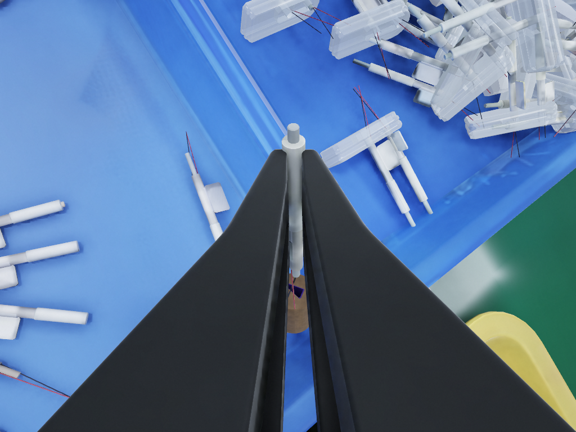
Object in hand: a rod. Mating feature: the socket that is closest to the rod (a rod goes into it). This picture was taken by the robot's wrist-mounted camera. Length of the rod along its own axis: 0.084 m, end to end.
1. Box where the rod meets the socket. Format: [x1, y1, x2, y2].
[250, 260, 350, 360]
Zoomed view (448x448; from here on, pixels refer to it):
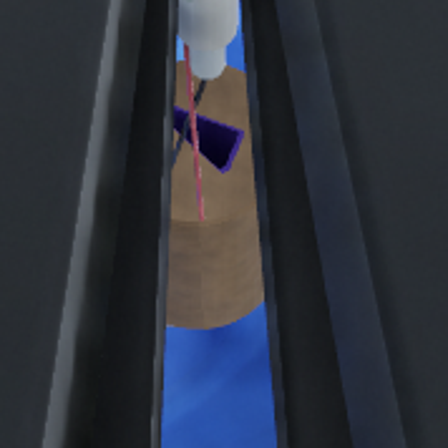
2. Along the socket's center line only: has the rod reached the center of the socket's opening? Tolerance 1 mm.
no
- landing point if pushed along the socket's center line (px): [180, 227]
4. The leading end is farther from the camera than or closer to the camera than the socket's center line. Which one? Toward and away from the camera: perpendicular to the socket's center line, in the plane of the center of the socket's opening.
closer
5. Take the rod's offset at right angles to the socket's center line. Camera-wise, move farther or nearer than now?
Farther
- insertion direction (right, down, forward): [0.03, 0.65, 0.76]
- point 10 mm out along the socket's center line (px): [191, 76]
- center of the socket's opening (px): [193, 137]
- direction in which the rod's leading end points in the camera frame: [0.03, 0.64, 0.77]
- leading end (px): [179, 211]
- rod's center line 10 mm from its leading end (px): [176, 152]
